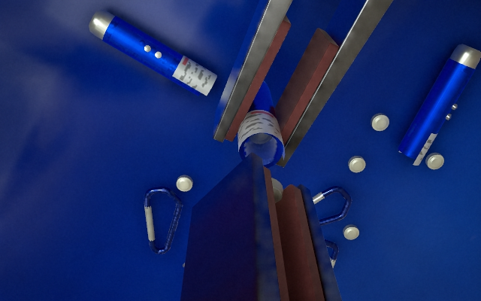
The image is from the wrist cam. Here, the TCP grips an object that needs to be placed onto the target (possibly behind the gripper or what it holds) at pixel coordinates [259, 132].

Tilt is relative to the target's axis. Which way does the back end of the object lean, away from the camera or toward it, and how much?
Away from the camera, 23 degrees.
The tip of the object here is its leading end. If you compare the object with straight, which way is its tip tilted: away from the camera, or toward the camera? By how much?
Toward the camera, 23 degrees
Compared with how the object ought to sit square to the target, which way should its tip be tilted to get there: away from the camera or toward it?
Away from the camera
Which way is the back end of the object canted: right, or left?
It's canted left.
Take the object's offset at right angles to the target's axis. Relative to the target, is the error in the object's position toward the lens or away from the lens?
Away from the lens
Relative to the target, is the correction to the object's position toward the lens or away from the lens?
Toward the lens
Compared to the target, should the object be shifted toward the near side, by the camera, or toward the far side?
Toward the near side, 2.2 mm.
